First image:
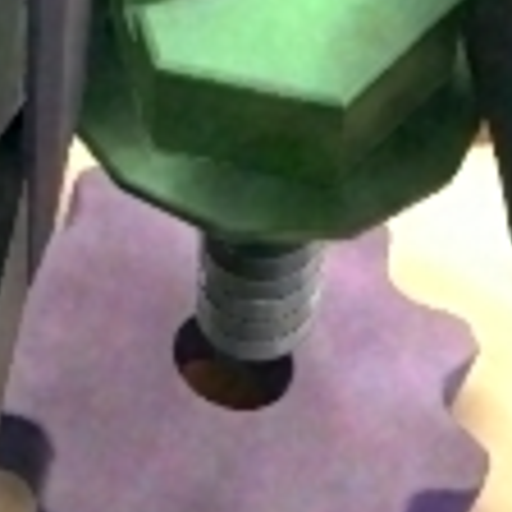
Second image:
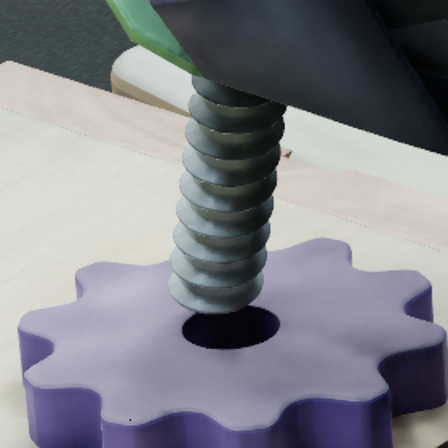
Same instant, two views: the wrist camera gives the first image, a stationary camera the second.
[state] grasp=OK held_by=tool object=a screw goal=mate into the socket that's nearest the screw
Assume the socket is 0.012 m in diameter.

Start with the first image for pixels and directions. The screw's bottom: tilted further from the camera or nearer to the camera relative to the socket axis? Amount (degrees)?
15° further
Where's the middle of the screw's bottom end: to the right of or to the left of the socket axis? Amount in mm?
0.0 mm
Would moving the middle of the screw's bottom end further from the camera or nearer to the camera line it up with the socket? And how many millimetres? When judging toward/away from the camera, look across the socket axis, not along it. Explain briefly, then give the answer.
The first image: bottom at (250, 313), socket at (233, 357)
The second image: bottom at (210, 293), socket at (230, 326)
Let g be the gap along the axis, d the offset away from the first image's camera, and s the offset to the right in the first image
s ≈ 0.0 mm
In the first image it looks 4.5 mm out along the axis: 0.64 g + 0.77 d = 4.5
In the second image it looks -2.1 mm across the axis (right is positive): -0.86 d + 0.5 s = -2.1
Solving: g = 4.1 mm, d = 2.4 mm
=> 2.4 mm nearer
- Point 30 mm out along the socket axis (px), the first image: (314, 149)
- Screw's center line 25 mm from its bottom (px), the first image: (260, 181)
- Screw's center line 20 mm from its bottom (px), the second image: (227, 167)
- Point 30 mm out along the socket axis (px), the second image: (213, 103)
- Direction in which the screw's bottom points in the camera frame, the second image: [-0.12, 0.75, 0.65]
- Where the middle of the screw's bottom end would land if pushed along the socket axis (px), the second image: (213, 323)
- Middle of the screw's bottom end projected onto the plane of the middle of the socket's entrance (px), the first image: (240, 339)
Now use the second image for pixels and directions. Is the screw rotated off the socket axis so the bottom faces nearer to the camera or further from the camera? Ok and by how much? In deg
15° further
